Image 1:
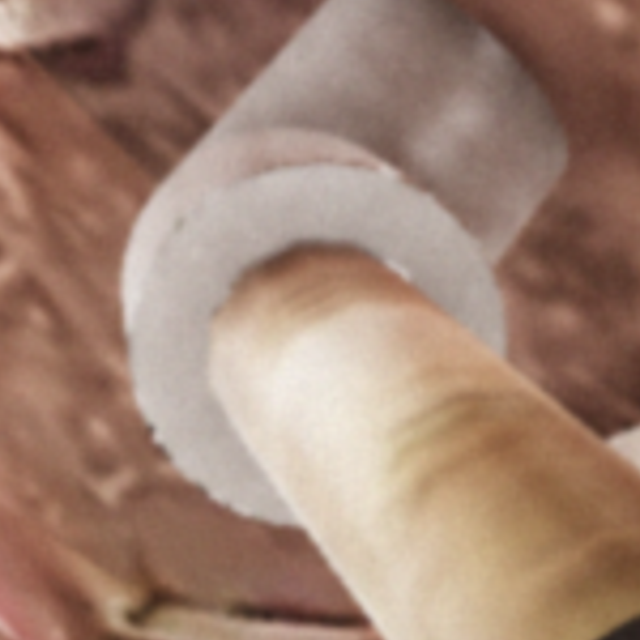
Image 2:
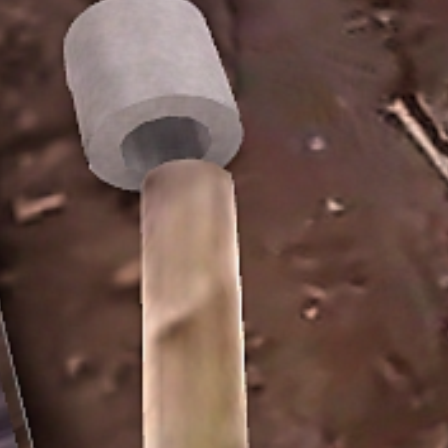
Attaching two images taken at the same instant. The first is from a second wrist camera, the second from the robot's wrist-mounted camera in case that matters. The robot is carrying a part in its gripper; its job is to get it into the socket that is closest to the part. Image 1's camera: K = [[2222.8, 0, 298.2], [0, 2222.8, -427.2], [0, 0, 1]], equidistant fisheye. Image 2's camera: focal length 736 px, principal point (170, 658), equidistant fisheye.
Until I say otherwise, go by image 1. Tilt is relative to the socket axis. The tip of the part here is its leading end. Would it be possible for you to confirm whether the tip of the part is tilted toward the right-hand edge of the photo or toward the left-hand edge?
It is tilted toward the left-hand edge.

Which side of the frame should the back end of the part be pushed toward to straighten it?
Left

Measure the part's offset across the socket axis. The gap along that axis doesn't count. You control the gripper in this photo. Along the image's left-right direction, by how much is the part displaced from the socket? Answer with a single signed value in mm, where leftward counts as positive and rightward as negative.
+1.5 mm

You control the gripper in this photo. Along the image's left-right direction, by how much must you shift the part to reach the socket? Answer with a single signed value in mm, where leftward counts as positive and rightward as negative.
-1.5 mm

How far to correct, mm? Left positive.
-1.5 mm

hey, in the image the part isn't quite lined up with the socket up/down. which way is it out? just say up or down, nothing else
up

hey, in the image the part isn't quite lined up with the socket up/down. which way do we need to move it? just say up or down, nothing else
down

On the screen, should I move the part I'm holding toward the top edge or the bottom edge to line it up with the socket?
bottom

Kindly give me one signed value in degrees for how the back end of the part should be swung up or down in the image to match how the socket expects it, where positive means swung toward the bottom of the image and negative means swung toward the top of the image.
-6°

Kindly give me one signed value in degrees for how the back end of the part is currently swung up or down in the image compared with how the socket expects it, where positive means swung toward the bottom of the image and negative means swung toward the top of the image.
+6°
